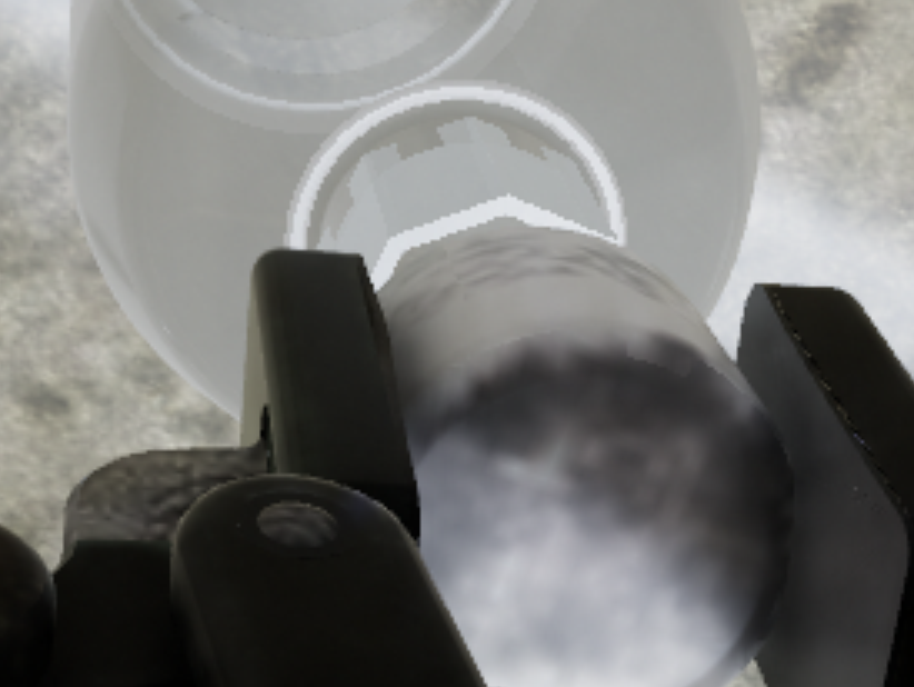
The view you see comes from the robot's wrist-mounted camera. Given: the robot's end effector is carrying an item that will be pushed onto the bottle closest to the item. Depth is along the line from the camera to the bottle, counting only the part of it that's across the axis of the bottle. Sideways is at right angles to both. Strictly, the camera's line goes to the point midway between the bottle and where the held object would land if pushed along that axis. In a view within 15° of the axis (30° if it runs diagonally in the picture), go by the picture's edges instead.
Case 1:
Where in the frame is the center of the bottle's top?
(496, 346)

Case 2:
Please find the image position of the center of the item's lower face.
(524, 420)

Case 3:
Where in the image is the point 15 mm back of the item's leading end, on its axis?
(560, 505)

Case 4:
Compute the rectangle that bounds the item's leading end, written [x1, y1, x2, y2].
[322, 226, 726, 607]

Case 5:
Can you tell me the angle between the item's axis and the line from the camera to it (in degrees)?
23

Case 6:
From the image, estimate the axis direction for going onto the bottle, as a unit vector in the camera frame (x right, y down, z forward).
[0.01, -0.27, 0.96]

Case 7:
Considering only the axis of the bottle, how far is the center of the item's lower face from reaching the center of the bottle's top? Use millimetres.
7 mm

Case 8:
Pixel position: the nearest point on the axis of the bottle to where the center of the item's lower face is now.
(512, 386)

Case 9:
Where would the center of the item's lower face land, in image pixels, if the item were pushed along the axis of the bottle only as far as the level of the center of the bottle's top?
(508, 379)

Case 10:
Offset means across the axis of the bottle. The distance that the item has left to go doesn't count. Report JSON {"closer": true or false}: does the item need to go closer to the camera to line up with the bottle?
{"closer": true}

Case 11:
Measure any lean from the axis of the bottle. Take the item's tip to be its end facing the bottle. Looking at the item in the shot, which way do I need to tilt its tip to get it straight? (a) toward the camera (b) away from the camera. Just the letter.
a

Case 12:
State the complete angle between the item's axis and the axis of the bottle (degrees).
3
